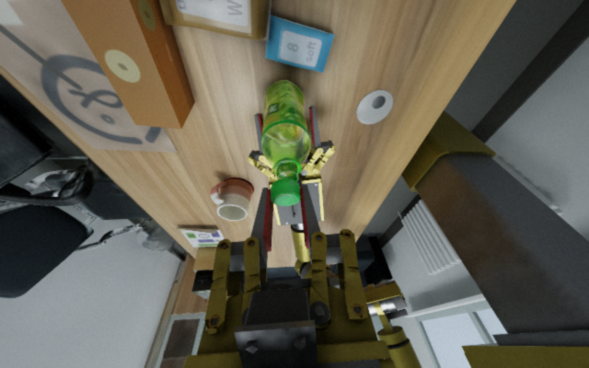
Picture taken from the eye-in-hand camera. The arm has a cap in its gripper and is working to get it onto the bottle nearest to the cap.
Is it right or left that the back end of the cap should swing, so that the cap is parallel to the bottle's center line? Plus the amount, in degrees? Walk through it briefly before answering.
Leading end at (285, 185)
10 mm back along its center line: (285, 194)
If it were straight, that would be at (285, 193)
The difference has a component of 0.1 px right
At about 1.01 px/mm, that's 0.1 / 1.01 = 0.1 mm
Its back end leans asin(0.1 / 10) = 1° that way, so its leading end points left
So: left, 1 degree

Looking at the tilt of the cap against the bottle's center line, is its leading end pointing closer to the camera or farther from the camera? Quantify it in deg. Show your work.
Leading end at (285, 185)
10 mm back along its center line: (285, 194)
If it were straight, that would be at (285, 193)
The difference has a component of 1.1 px farther from the camera
At about 0.63 px/mm, that's 1.1 / 0.63 = 1.7 mm
Its back end leans asin(1.7 / 10) = 10° that way, so its leading end points closer to the camera
So: closer, 10 degrees
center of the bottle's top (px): (287, 178)
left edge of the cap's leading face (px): (271, 186)
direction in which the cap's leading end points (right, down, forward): [-0.06, -0.86, 0.51]
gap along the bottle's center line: 13.4 mm
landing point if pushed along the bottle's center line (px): (285, 176)
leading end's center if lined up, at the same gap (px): (288, 187)
